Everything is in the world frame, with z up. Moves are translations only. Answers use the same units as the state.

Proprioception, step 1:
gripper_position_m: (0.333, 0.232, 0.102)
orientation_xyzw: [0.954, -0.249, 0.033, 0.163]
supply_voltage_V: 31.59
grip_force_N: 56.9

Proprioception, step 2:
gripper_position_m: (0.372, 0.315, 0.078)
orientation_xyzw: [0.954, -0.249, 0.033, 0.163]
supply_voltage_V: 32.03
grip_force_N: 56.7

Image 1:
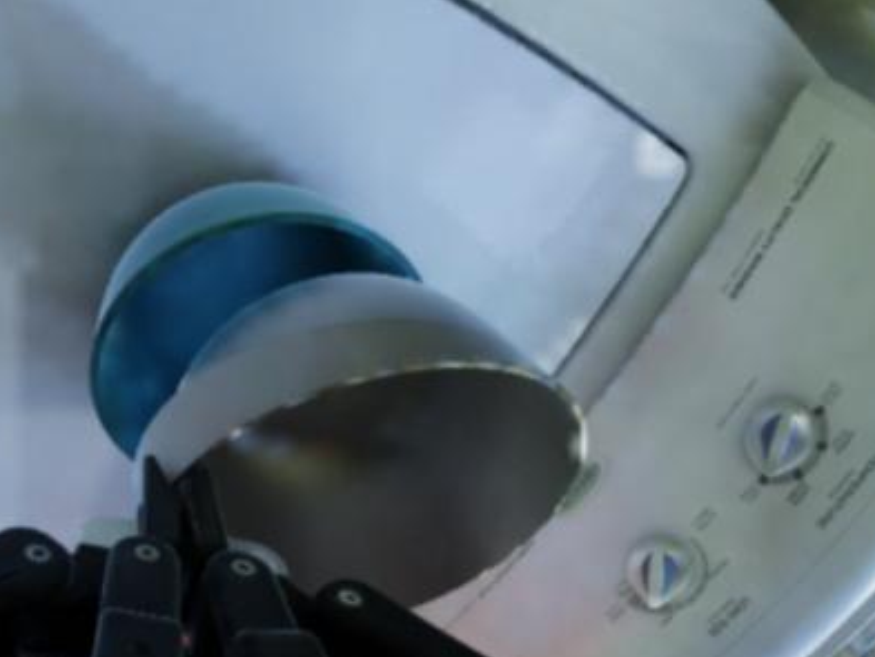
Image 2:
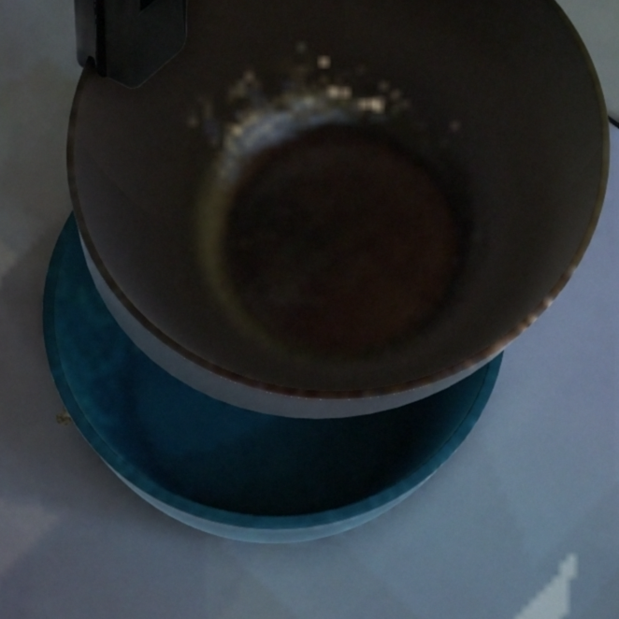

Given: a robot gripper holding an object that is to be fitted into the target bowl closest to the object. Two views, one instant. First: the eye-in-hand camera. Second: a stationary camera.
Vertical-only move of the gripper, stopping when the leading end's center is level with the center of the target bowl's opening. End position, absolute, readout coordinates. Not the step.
(0.372, 0.315, 0.063)
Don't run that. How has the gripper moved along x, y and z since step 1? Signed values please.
(0.039, 0.083, -0.024)
